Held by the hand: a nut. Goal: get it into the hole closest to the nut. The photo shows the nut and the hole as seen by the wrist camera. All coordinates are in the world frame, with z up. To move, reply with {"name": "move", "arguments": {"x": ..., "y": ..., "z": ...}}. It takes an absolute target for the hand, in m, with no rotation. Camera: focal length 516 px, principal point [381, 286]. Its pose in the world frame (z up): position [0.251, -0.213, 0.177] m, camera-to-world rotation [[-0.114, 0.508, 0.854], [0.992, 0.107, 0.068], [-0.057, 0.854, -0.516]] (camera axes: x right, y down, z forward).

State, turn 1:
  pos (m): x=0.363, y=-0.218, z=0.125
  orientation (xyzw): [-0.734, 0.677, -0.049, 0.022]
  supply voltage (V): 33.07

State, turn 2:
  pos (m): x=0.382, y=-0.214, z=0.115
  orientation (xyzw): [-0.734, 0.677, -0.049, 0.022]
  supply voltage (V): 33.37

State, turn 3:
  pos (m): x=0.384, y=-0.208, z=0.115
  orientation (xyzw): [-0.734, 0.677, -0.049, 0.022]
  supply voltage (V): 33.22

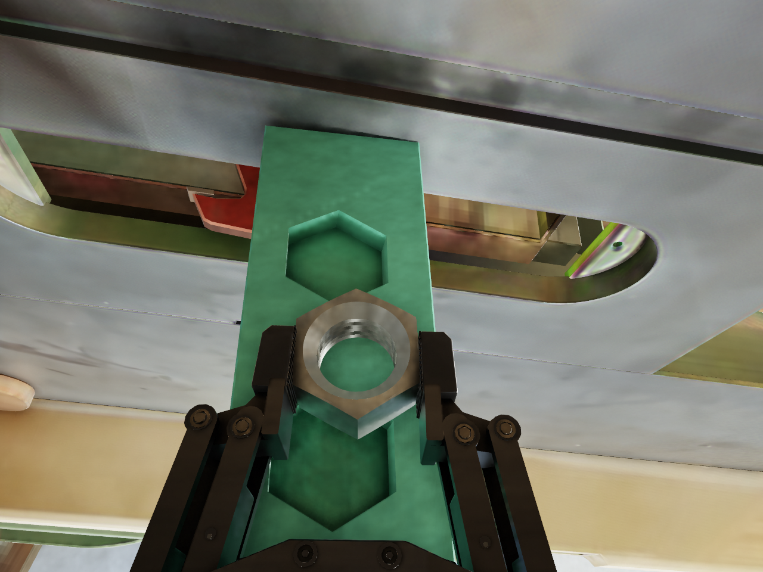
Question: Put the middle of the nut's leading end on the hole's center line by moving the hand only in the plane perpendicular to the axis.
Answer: {"name": "move", "arguments": {"x": 0.384, "y": -0.211, "z": 0.134}}
